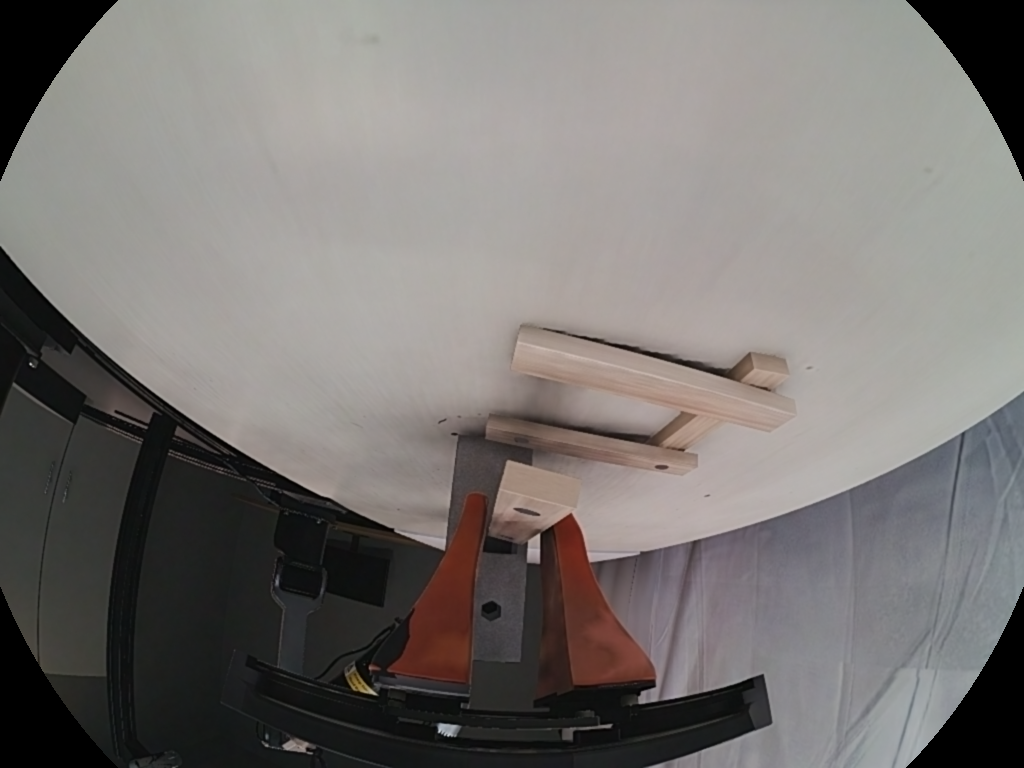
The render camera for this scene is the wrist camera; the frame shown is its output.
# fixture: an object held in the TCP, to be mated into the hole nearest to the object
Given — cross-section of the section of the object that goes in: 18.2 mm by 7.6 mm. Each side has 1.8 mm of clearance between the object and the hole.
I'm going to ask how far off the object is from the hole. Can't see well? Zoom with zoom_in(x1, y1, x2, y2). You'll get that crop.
zoom_in(460, 500, 570, 610)
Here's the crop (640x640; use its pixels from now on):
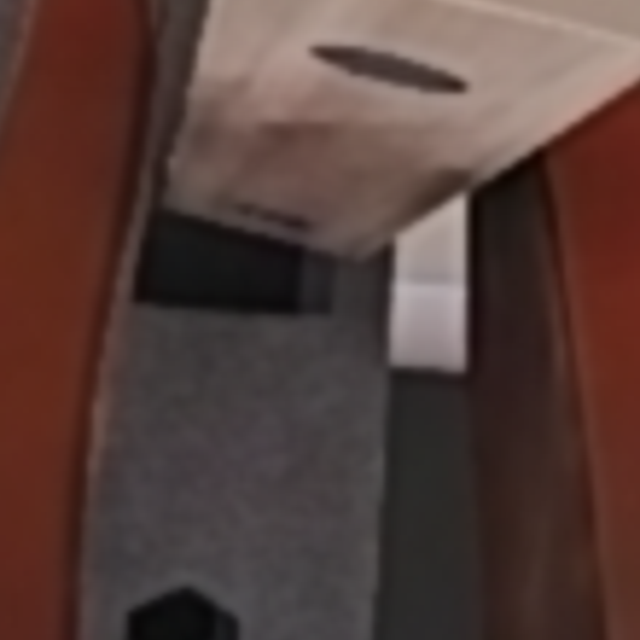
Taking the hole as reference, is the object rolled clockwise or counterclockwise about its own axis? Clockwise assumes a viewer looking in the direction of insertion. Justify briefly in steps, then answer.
Across its leading end, its midline runs from (170, 166) to (372, 220)
Matched to the hole, that would run from (167, 185) to (376, 201)
So it's rolled about 11° clockwise
Answer: clockwise
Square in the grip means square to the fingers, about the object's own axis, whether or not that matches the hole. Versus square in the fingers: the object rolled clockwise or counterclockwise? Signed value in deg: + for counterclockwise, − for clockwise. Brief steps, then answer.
Across its leading end, its midline runs from (170, 166) to (372, 220)
Square in the fingers, that would run from (167, 185) to (376, 201)
So it's rolled about 11° clockwise
Answer: -11
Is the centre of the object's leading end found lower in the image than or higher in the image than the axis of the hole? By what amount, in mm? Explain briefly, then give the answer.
Leading end at (271, 194), hole at (212, 248)
Gap along the axis ≈ 3.6 mm
Pushed straight in, it lands at (268, 197)
Its miss has a component of 51.4 px up in the image
Scale that way ≈ 11.1 px/mm
Offset = 51.4 / 11.1 = 4.6 mm
Answer: higher, 4.6 mm
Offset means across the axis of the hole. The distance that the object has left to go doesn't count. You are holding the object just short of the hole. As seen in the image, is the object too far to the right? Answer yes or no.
Yes
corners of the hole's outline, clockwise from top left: (93, 175), (340, 196), (331, 319), (82, 298)
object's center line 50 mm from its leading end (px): (325, 118)
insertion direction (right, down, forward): [-0.10, 0.46, 0.88]
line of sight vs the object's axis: 7°
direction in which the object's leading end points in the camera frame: [-0.08, 0.47, 0.88]
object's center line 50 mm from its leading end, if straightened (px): (337, 125)
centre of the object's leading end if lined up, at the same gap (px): (214, 245)
